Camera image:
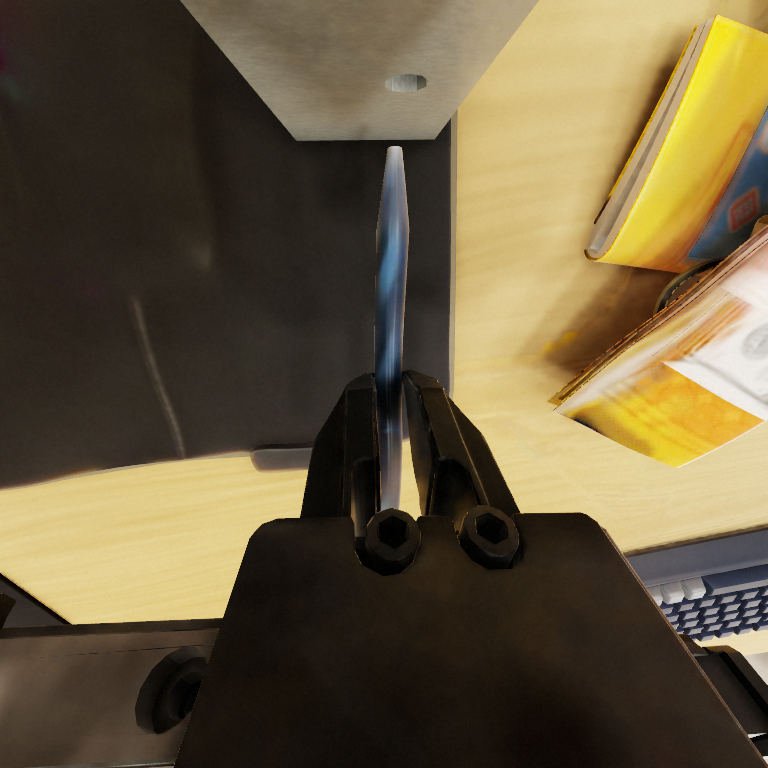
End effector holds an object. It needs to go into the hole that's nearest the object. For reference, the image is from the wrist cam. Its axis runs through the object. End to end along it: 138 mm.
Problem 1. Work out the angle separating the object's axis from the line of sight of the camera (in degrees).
74
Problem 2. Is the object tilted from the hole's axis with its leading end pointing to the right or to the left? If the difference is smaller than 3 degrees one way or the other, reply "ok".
ok
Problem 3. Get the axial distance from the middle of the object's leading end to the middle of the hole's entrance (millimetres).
12.8
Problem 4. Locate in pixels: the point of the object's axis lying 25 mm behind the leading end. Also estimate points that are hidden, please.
(393, 249)
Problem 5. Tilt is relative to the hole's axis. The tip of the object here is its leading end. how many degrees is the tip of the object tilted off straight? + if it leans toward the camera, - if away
-6°
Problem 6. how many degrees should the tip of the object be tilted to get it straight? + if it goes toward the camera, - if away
+6°
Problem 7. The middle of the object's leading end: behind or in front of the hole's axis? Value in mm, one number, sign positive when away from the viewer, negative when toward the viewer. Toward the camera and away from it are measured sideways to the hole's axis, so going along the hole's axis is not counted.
0.1
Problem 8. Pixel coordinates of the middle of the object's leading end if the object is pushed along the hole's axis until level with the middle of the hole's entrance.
(394, 84)
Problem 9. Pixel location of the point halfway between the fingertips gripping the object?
(388, 376)
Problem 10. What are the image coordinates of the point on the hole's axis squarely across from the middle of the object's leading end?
(405, 148)
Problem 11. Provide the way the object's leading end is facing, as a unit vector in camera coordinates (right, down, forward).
[0.00, -0.92, -0.38]
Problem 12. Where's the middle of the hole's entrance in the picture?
(406, 83)
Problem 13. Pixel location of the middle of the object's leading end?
(394, 148)
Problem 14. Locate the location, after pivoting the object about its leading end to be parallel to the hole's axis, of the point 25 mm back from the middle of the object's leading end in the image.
(394, 249)
